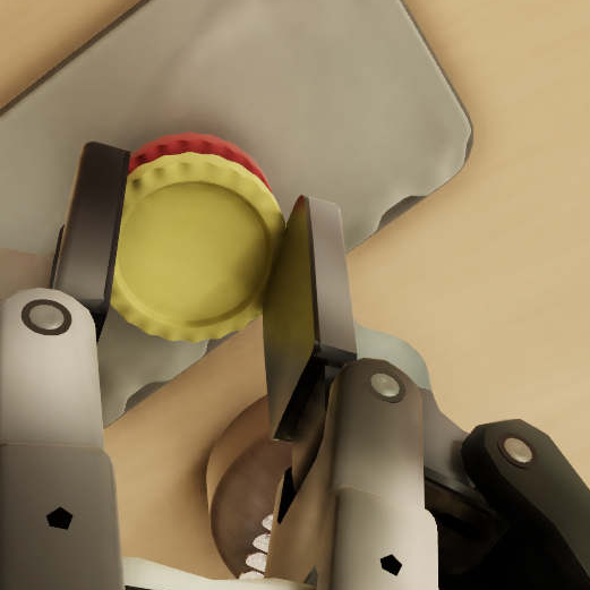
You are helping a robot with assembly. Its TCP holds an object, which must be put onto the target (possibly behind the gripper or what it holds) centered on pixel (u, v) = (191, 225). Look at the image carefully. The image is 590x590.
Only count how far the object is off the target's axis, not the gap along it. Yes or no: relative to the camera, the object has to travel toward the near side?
No
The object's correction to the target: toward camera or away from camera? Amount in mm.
Away from camera, 2.4 mm.
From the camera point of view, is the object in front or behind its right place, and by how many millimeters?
In front, 2.4 mm
